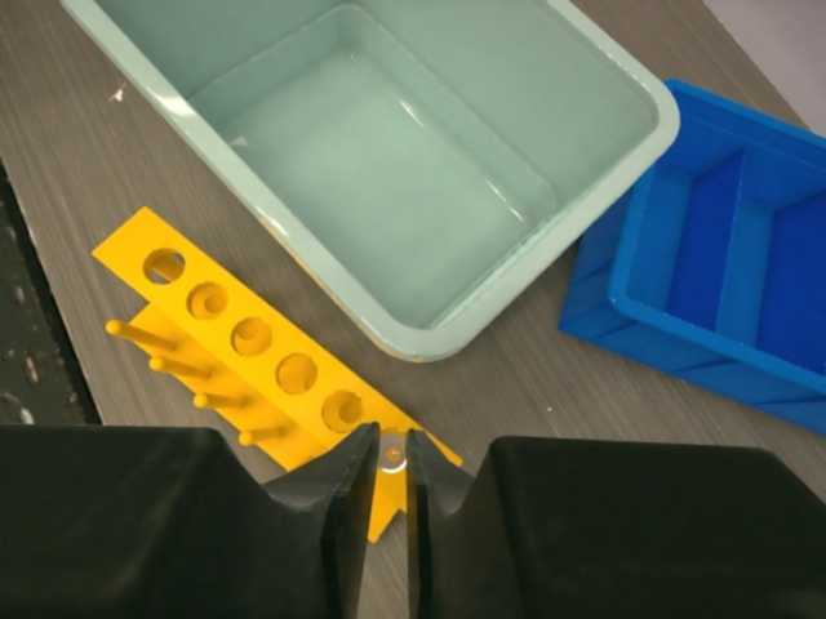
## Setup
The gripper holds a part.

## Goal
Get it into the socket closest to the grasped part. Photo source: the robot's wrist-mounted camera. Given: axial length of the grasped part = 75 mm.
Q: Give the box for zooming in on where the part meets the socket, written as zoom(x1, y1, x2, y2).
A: zoom(310, 390, 440, 520)
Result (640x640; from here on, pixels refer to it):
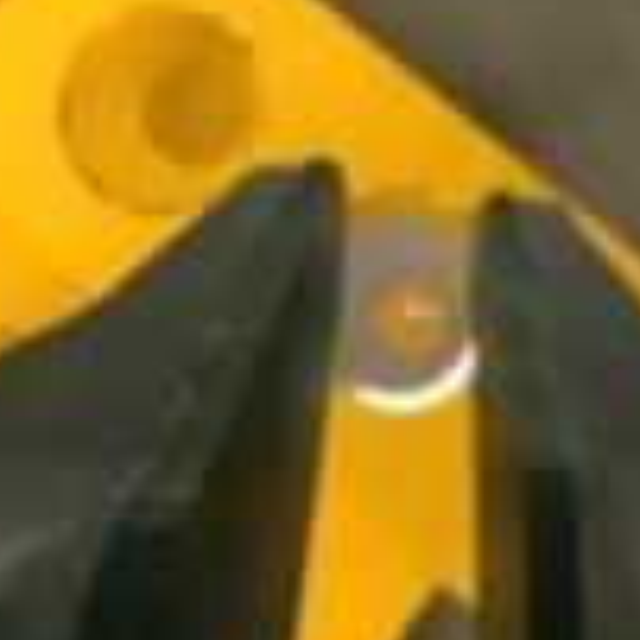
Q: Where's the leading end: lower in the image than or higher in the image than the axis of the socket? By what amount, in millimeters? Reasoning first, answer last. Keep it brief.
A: Leading end at (415, 315), socket at (395, 294)
Gap along the axis ≈ 9.0 mm
Pushed straight in, it lands at (410, 308)
Its miss has a component of 13.9 px toward the bottom of the picture
Scale that way ≈ 9.92 px/mm
Offset = 13.9 / 9.92 = 1.4 mm
=> lower, 1.4 mm
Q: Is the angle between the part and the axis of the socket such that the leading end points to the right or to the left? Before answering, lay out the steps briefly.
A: Leading end at (415, 315)
50 mm back along its center line: (406, 313)
If it were straight, that would be at (454, 372)
The difference has a component of 48.2 px to the left
At about 12.77 px/mm, that's 48.2 / 12.77 = 3.8 mm
Its back end leans asin(3.8 / 50) = 4° that way, so its leading end points to the right
=> right
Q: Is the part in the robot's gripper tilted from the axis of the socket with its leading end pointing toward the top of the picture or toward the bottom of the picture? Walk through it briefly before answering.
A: Leading end at (415, 315)
50 mm back along its center line: (406, 313)
If it were straight, that would be at (454, 372)
The difference has a component of 59.0 px toward the top of the picture
At about 13.57 px/mm, that's 59.0 / 13.57 = 4.3 mm
Its back end leans asin(4.3 / 50) = 5° that way, so its leading end points toward the bottom of the picture
=> down
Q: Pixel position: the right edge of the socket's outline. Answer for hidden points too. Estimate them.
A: (497, 293)
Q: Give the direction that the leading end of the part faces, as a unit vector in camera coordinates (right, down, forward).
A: [-0.03, 0.34, 0.94]
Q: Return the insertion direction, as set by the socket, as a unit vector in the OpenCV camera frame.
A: [-0.11, 0.25, 0.96]
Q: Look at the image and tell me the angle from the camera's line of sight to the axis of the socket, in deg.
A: 5°
